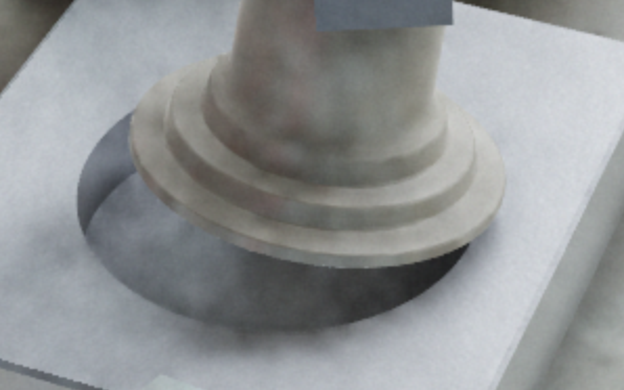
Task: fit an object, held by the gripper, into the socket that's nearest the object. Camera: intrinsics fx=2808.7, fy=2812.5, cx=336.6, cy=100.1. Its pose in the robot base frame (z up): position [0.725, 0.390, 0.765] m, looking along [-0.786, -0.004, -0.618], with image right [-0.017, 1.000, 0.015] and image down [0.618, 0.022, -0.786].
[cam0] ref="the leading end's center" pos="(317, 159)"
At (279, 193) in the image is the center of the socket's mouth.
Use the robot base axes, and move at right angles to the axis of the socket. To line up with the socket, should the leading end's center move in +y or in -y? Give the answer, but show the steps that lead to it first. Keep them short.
Move right ≈ -5.1 mm, along [-0.02, 1.00, 0.00]
Move away from the camera ≈ 0.3 mm, along [-1.00, -0.02, 0.00]
y: -5.1 × 1.0 + 0.3 × -0.02 = -5.1 mm
Answer: -y
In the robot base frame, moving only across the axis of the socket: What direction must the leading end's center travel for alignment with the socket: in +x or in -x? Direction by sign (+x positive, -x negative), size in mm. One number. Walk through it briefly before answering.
Move right ≈ -5.1 mm, along [-0.02, 1.00, 0.00]
Move away from the camera ≈ 0.3 mm, along [-1.00, -0.02, 0.00]
x: -5.1 × -0.02 + 0.3 × -1.0 = -0.2 mm
Answer: -0.2
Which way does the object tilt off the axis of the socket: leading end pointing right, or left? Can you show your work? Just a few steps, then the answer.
Leading end at (317, 159)
10 mm back along its center line: (328, 96)
If it were straight, that would be at (318, 101)
The difference has a component of 10.3 px right
At about 7.58 px/mm, that's 10.3 / 7.58 = 1.4 mm
Its upper end leans asin(1.4 / 10) = 8° that way, so its leading end points left
Answer: Left
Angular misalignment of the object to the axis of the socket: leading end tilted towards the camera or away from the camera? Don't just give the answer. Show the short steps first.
If it were straight, the object would be seen about 51° from end-on
It's seen about 58° from end-on
Its upper end leans 58 - 51 = 7° away from the camera, so its leading end points towards the camera
Answer: Towards
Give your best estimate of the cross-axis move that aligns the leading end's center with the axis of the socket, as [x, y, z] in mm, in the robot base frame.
[-0.2, -5.1, 0.0]
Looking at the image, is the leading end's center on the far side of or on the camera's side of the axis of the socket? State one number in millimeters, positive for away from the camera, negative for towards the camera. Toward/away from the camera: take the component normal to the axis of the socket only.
-0.3
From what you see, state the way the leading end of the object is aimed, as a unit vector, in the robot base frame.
[0.13, -0.13, -0.98]
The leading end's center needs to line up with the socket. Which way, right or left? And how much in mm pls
Left, 5.1 mm
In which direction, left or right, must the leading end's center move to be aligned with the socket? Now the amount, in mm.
Left, 5.1 mm
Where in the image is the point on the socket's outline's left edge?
(76, 192)
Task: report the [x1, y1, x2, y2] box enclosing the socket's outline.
[77, 70, 480, 331]
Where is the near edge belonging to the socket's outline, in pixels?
(276, 331)
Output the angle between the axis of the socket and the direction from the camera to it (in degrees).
50°
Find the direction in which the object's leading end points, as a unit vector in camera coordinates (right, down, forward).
[-0.15, 0.85, 0.51]
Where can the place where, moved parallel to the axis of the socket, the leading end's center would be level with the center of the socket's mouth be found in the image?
(316, 195)
